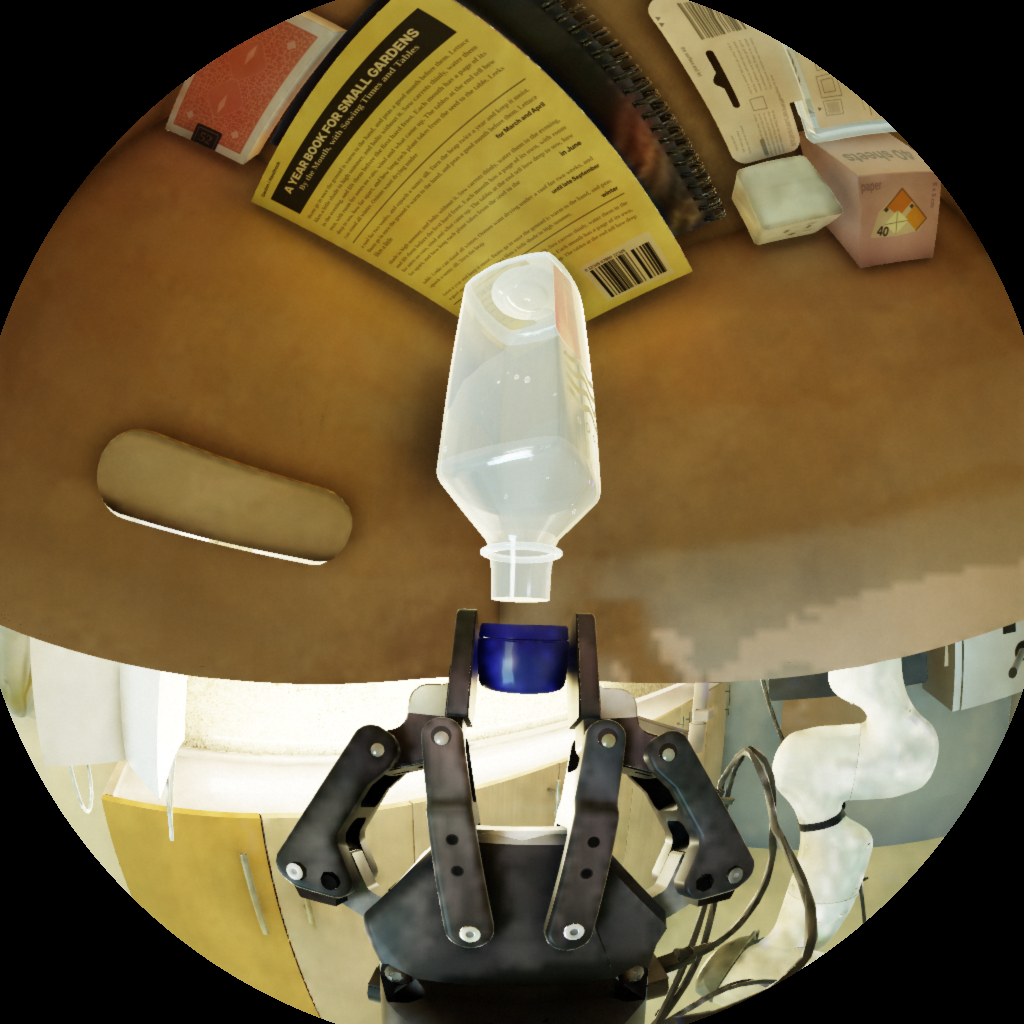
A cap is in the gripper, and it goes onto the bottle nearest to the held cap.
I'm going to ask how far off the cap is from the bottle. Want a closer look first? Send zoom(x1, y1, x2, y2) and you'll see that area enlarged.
zoom(440, 550, 610, 720)
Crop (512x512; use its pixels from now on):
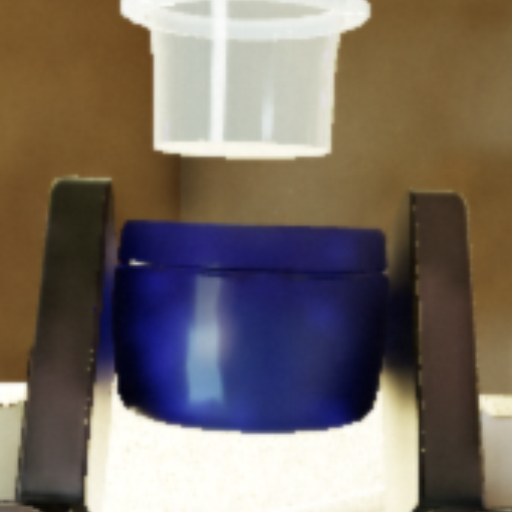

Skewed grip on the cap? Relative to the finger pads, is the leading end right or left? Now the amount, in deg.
0°

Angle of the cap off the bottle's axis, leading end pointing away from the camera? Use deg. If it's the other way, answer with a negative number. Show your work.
If it were straight, the cap would be seen about 89° from end-on
It's seen about 90° from end-on
Its rear end leans 90 - 89 = 1° farther from the camera, so its leading end points closer to the camera
So: -1
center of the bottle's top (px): x=241, y=150
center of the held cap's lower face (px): x=253, y=225
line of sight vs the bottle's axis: 85°
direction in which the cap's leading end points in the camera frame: [0.04, -0.95, 0.30]
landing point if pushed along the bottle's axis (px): x=256, y=138
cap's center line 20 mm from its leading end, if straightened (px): x=248, y=397
